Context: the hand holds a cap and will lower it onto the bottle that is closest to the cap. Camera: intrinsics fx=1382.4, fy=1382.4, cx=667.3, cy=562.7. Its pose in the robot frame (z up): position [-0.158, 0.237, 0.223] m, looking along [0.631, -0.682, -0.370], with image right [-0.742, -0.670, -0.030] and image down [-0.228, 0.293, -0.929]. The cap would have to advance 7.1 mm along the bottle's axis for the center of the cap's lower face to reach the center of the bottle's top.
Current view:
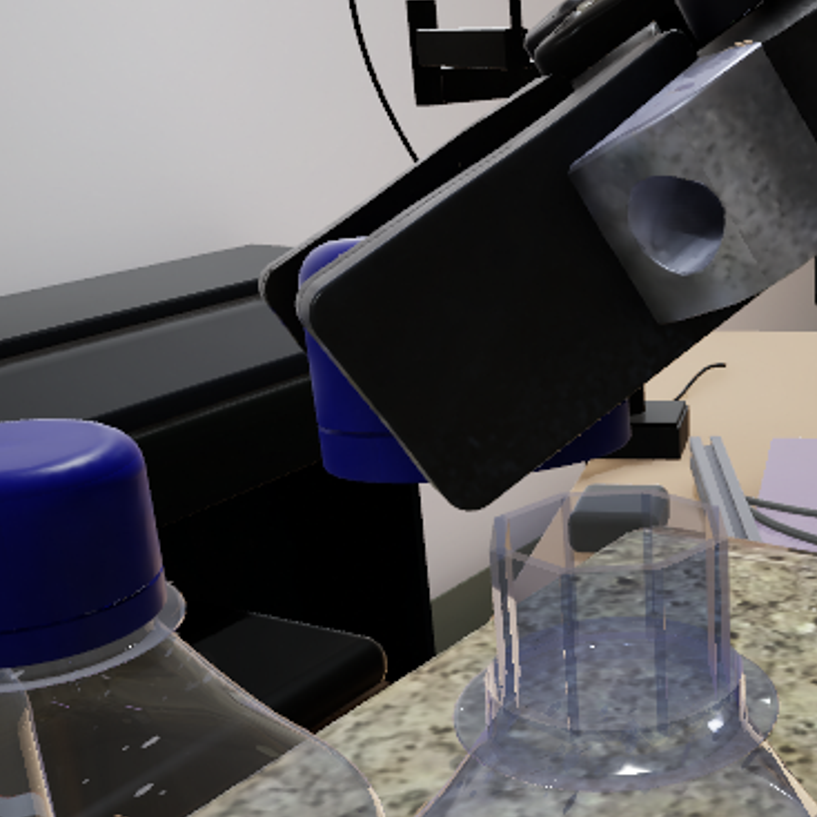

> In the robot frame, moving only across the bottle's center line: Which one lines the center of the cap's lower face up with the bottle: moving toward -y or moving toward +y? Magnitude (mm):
-y, 6.0 mm
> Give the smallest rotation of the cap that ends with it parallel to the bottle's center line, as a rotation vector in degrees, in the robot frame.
[-3, -7, 0]
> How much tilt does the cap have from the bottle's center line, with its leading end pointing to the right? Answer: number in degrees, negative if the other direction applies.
2
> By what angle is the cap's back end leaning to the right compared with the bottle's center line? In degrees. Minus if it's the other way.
-2
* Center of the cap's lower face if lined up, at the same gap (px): (604, 456)
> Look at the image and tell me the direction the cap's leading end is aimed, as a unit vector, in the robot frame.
[-0.11, 0.06, -0.99]
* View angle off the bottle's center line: 70 degrees
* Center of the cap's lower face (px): (479, 451)
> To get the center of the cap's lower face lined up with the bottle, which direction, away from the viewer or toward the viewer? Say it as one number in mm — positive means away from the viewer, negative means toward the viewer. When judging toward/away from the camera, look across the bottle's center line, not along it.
-4.1
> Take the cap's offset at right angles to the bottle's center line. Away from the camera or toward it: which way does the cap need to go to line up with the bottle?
toward
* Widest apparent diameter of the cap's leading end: 309 px
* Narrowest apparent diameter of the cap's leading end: 51 px
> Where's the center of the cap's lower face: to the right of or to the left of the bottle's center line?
Left
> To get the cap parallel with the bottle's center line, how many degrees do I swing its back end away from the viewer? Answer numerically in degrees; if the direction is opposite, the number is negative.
-7
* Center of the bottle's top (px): (608, 527)
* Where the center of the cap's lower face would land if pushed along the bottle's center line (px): (485, 521)
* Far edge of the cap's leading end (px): (484, 427)
